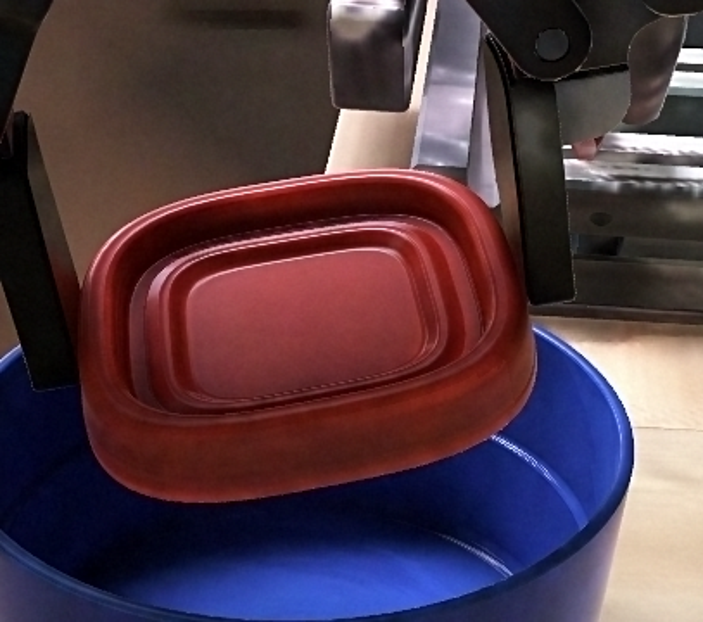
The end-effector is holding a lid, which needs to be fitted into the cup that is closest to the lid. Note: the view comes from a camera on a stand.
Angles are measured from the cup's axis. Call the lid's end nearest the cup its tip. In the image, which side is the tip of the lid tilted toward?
Right
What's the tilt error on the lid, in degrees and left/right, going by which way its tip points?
8° right
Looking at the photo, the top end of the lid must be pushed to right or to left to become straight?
right
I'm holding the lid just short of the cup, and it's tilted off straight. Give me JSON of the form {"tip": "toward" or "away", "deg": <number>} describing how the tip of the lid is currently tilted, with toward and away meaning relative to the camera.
{"tip": "away", "deg": 7}
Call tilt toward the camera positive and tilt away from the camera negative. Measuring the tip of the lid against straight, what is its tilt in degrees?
-7°
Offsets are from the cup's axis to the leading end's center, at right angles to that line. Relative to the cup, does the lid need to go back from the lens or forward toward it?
Back from the lens, 1 mm.
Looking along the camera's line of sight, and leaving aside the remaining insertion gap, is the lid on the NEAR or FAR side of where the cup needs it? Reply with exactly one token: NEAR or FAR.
NEAR
